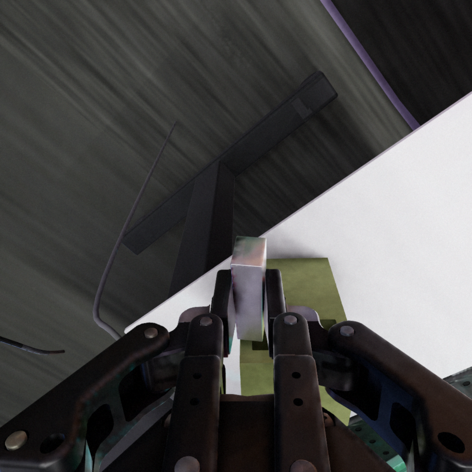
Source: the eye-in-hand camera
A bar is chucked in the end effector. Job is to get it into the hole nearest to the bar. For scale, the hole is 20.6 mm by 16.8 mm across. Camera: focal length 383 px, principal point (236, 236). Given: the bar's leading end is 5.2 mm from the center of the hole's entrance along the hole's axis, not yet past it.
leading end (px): (251, 326)
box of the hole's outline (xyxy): [251, 320, 285, 350]
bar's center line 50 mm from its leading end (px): (249, 263)
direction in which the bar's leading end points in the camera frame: [0.05, 0.70, 0.71]
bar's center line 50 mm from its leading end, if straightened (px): (249, 246)
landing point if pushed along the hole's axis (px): (252, 333)

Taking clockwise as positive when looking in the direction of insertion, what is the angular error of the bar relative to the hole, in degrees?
8°

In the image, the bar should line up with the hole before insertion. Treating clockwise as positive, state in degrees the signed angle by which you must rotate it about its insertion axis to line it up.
-8°

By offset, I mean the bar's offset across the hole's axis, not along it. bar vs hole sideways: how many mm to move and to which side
8.2 mm, right

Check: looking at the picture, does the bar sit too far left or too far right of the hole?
Too far left

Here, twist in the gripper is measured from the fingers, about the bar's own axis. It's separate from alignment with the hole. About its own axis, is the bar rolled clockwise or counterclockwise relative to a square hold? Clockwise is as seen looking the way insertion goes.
clockwise

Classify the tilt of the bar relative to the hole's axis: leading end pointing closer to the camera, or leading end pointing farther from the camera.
farther

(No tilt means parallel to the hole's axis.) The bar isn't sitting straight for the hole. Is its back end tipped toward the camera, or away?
Toward

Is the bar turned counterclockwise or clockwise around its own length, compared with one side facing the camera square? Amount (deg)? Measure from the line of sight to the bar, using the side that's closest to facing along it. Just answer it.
clockwise, 9°
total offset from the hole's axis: 8.2 mm
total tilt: 13°
